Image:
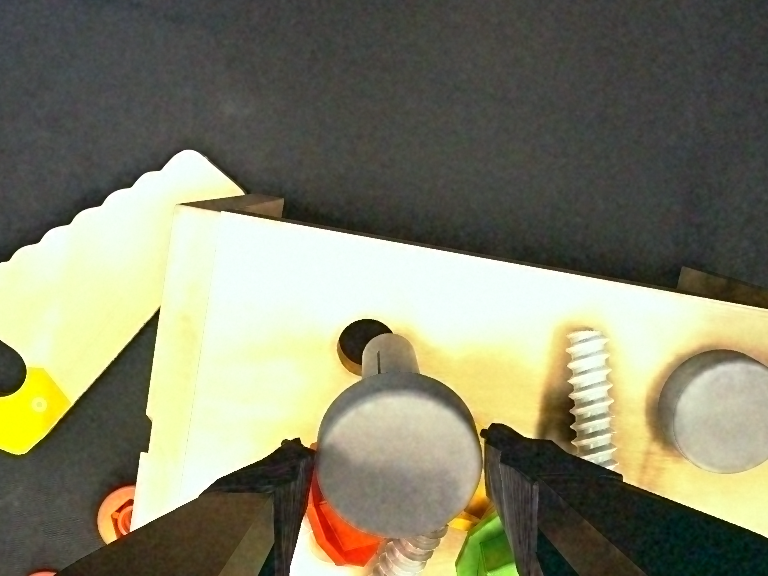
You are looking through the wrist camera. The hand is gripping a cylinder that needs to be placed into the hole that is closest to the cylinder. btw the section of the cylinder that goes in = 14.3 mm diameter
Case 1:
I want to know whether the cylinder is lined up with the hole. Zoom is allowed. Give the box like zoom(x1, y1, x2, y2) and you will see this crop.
zoom(300, 280, 490, 470)
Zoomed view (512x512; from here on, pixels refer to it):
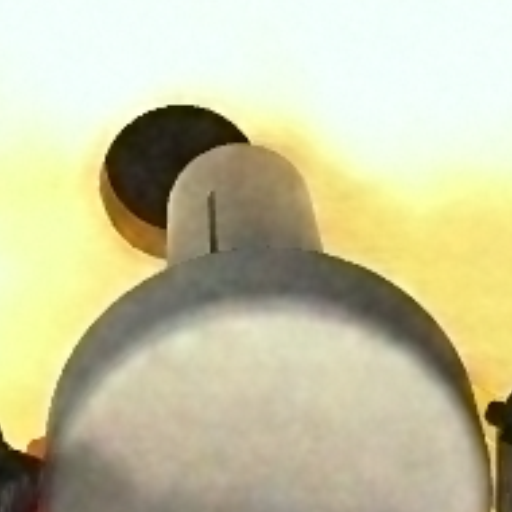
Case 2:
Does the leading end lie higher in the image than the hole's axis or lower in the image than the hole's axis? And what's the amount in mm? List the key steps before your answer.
Leading end at (239, 209), hole at (181, 183)
Gap along the axis ≈ 6.1 mm
Pushed straight in, it lands at (238, 193)
Its miss has a component of 10.6 px toward the bottom of the picture
Scale that way ≈ 9.7 px/mm
Offset = 10.6 / 9.7 = 1.1 mm
=> lower, 1.1 mm
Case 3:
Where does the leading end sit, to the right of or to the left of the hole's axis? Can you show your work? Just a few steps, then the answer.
Leading end at (239, 209), hole at (181, 183)
Gap along the axis ≈ 6.1 mm
Pushed straight in, it lands at (238, 193)
Its miss has a component of 56.8 px right
Scale that way ≈ 9.97 px/mm
Offset = 56.8 / 9.97 = 5.7 mm
=> right
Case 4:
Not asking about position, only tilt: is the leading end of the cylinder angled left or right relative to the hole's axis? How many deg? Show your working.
Leading end at (239, 209)
50 mm back along its center line: (265, 476)
If it were straight, that would be at (260, 384)
The difference has a component of 5.7 px right
At about 13.69 px/mm, that's 5.7 / 13.69 = 0.4 mm
Its rear end leans asin(0.4 / 50) = 0° that way
=> 0°
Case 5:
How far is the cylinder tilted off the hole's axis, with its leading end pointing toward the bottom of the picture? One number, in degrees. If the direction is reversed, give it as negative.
-8
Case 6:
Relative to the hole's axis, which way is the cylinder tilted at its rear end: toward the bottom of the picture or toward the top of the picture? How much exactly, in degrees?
down, 8°
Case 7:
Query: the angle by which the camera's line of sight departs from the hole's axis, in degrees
14°
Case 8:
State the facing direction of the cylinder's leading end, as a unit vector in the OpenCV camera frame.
[-0.03, -0.30, 0.95]
